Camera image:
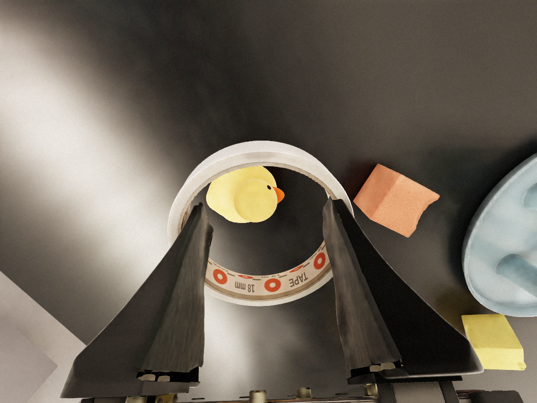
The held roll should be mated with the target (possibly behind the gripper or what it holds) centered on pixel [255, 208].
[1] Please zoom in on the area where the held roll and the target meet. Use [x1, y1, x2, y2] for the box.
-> [120, 100, 380, 360]
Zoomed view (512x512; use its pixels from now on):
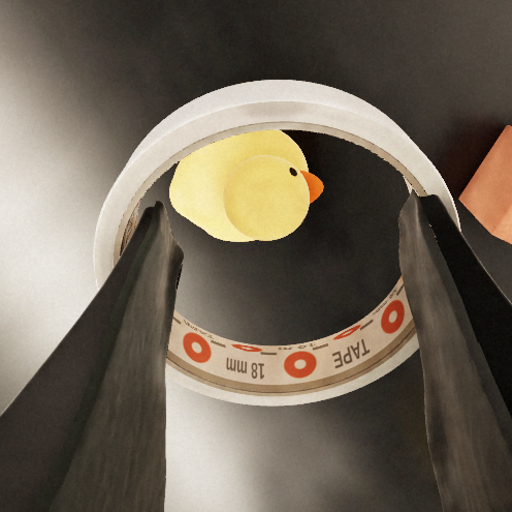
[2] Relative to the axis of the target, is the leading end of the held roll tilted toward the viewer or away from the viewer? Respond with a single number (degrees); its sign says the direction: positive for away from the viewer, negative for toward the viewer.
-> -6
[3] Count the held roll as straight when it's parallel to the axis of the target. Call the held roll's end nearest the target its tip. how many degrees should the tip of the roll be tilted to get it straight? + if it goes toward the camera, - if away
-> -6°
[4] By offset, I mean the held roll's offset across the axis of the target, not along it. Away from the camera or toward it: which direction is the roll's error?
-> Away from the camera.
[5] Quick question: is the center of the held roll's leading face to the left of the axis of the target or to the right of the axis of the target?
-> right
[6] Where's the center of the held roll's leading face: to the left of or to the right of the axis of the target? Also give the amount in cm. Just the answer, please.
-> 0.4 cm right
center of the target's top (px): (265, 213)
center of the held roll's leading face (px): (279, 241)
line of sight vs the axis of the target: 23°
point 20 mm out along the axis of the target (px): (266, 243)
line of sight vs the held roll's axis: 32°
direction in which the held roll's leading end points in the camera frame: [-0.08, -0.45, 0.89]
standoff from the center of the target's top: 1.4 cm
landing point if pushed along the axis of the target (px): (277, 220)
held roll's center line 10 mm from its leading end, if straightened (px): (280, 258)
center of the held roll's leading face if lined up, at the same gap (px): (266, 233)
